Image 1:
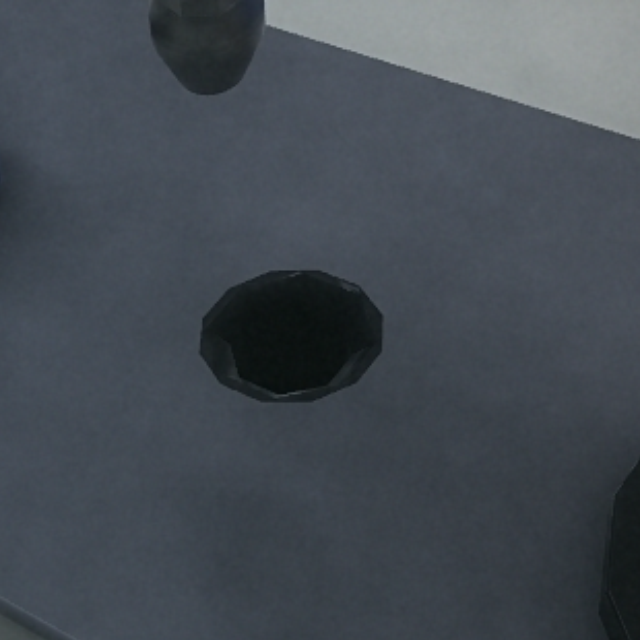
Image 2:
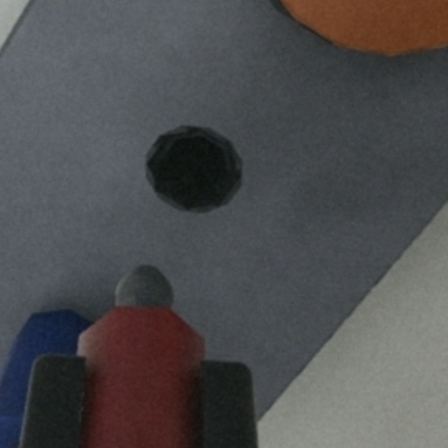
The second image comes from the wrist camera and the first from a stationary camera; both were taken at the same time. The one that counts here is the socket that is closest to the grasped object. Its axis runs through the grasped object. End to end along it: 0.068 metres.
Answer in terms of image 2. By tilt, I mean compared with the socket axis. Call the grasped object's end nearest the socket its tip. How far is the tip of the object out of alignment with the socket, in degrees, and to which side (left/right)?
7 degrees, left

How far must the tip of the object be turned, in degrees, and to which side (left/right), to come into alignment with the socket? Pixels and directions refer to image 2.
7 degrees, right

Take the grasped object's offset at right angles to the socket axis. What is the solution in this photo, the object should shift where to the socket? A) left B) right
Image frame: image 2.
B

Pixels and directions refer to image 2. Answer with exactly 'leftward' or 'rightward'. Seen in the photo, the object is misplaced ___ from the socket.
leftward

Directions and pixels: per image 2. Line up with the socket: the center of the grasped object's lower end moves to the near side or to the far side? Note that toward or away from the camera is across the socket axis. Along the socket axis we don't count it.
Near side
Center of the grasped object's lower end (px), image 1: (212, 72)
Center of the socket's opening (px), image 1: (290, 334)
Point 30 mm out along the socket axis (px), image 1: (288, 14)
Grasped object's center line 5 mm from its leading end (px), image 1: (206, 16)
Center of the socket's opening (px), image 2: (193, 169)
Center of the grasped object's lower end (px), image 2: (145, 278)
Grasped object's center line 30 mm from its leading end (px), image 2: (138, 417)
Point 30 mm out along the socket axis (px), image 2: (166, 273)
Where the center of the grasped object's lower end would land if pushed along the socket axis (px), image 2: (168, 199)
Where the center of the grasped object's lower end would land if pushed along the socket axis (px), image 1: (225, 302)
